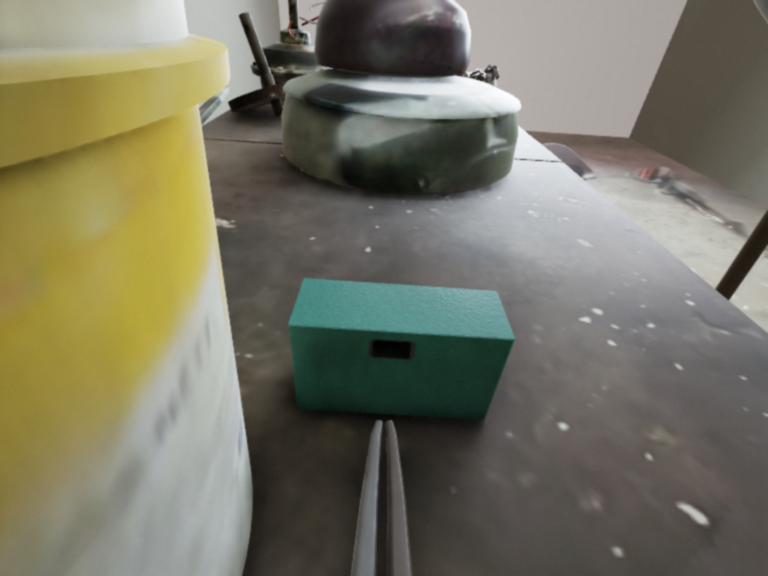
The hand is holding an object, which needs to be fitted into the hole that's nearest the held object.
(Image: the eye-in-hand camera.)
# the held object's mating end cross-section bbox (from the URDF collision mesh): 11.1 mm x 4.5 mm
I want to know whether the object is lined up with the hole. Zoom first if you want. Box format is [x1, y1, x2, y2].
[230, 290, 490, 550]
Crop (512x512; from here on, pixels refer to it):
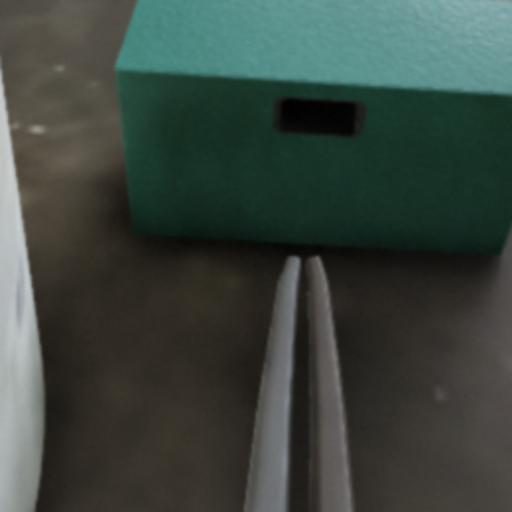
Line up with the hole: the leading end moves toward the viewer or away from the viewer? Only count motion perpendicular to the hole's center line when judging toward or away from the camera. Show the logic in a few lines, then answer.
Leading end at (303, 259), hole at (319, 117)
Gap along the axis ≈ 25.2 mm
Pushed straight in, it lands at (306, 146)
Its miss has a component of 29.4 px away from the viewer
Scale that way ≈ 3.65 px/mm
Offset = 29.4 / 3.65 = 8.1 mm
Answer: toward
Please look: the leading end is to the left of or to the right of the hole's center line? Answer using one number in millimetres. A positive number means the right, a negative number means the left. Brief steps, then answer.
Leading end at (303, 259), hole at (319, 117)
Gap along the axis ≈ 25.2 mm
Pushed straight in, it lands at (306, 146)
Its miss has a component of 12.7 px to the left
Scale that way ≈ 5.2 px/mm
Offset = 12.7 / 5.2 = 2.4 mm
Answer: -2.4
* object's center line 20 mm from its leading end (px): (302, 380)
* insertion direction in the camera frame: [0.02, -0.59, 0.81]
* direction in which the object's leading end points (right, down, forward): [0.01, -0.60, 0.80]
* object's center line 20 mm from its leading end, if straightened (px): (301, 379)
